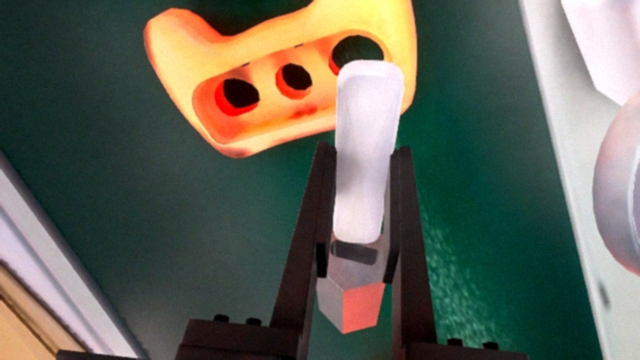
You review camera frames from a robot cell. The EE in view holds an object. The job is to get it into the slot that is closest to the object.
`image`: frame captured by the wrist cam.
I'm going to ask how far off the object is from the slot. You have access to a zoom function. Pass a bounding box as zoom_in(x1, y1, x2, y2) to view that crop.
zoom_in(260, 120, 480, 340)
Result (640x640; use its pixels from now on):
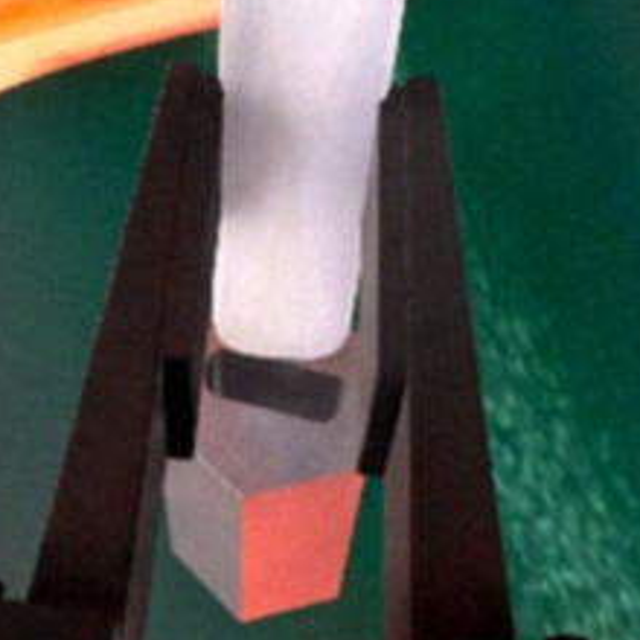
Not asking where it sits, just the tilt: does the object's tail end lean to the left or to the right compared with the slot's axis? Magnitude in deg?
1° right
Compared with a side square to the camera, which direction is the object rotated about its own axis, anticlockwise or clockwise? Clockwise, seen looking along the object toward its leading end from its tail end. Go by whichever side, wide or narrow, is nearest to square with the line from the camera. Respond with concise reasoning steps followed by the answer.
Across its leading end, its midline runs from x=230, y=341 to x=326, y=349
Square to the camera, that would run from x=231, y=340 to x=326, y=350
So it's rolled about 2° anticlockwise
Final answer: anticlockwise
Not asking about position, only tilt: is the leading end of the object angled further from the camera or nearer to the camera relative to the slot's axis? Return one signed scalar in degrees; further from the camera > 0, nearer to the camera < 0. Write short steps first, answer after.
Leading end at x=278, y=345
50 mm back along its center line: x=300, y=109
If it were straight, that would be at x=290, y=148
The difference has a component of 41.4 px further from the camera
At about 6.45 px/mm, that's 41.4 / 6.45 = 6.4 mm
Its tail end leans asin(6.4 / 50) = 7° that way, so its leading end points nearer to the camera
Final answer: -7
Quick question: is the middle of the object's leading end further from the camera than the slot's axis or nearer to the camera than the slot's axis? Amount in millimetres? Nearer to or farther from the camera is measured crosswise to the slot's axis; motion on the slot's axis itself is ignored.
2.6 mm further
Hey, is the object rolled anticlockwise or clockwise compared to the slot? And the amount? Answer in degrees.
11° anticlockwise
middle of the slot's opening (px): x=273, y=385
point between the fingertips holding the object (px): x=297, y=137
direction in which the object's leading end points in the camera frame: [0.01, 0.69, 0.73]
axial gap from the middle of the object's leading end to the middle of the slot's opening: 8.6 mm
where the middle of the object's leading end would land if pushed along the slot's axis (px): x=277, y=370
